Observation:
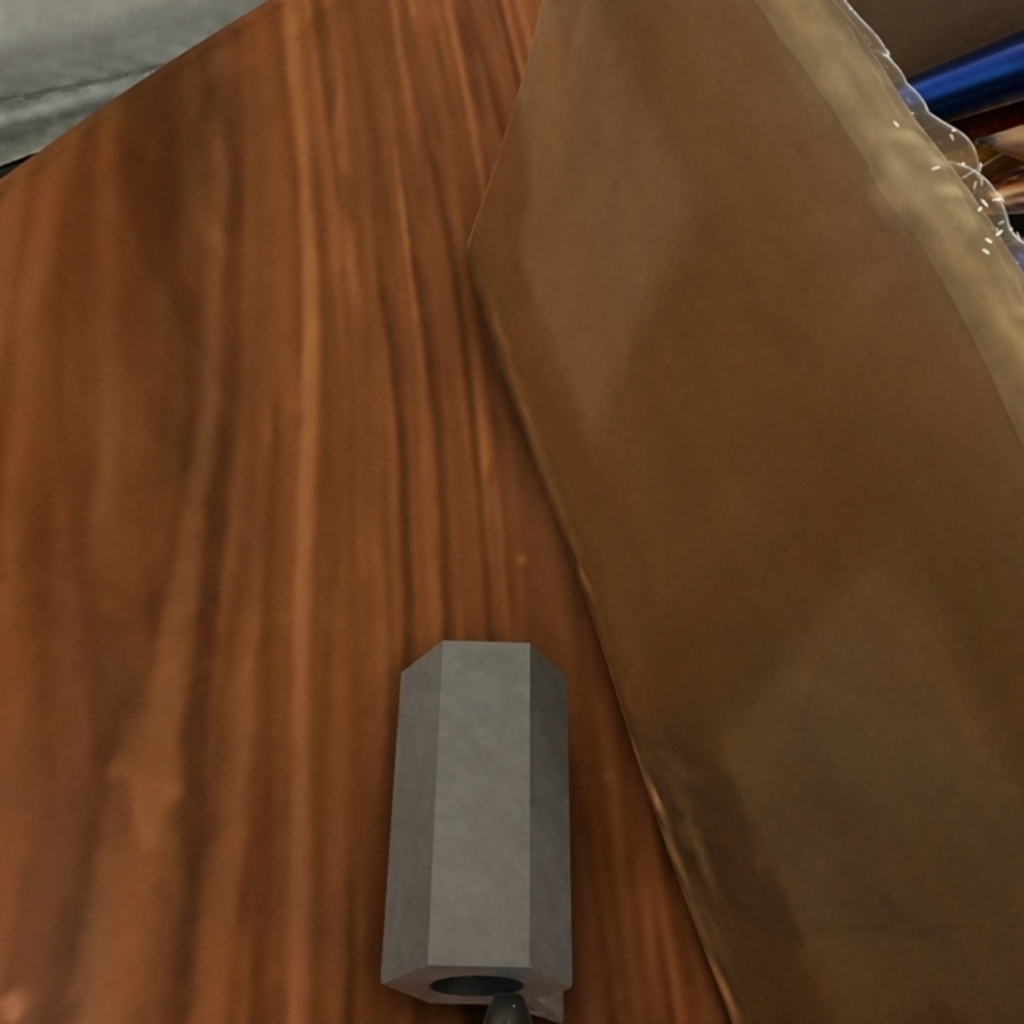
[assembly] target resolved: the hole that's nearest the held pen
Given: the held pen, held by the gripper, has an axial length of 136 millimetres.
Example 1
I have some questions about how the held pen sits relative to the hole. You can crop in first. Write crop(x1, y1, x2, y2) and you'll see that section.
crop(390, 754, 660, 1024)
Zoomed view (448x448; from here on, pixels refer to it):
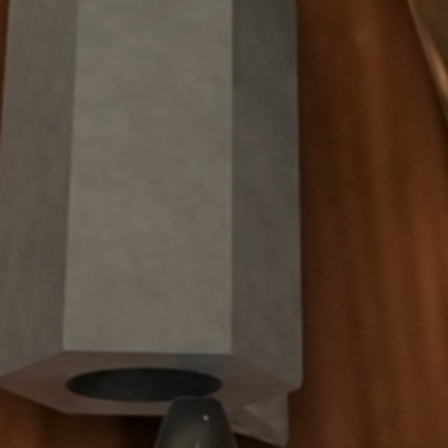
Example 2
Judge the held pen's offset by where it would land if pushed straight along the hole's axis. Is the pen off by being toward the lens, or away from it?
Toward the lens, 2 mm.
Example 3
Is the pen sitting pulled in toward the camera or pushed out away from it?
Pulled in toward the camera, 2 mm.
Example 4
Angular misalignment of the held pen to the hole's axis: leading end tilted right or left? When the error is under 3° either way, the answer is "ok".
ok
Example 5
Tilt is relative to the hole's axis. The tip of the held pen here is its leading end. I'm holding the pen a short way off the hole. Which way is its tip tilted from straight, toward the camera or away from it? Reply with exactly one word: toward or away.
toward
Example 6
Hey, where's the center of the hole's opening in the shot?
[143, 385]
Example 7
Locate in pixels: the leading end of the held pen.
[196, 397]
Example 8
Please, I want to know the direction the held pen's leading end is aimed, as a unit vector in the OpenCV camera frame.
[0.01, -0.94, 0.35]
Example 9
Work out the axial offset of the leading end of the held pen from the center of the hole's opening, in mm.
1 mm
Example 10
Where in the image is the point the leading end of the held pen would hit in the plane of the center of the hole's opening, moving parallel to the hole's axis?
[196, 380]
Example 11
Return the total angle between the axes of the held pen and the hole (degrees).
14°
